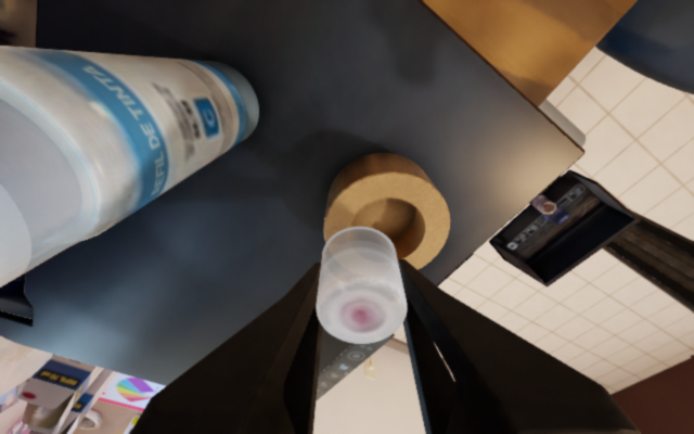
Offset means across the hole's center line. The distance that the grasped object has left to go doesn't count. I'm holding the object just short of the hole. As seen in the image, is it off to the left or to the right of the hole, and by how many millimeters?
To the left, 15.2 mm
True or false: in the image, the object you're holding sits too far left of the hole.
True
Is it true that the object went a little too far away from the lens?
Yes
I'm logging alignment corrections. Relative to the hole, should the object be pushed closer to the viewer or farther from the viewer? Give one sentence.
It should be pushed closer to the viewer.
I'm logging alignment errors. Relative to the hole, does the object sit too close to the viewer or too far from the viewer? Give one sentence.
It sits too far from the viewer.
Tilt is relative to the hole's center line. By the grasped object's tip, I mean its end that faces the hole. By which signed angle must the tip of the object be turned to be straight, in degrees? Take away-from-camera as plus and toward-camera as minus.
-4°
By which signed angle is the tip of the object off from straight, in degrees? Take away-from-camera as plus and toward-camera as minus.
+4°
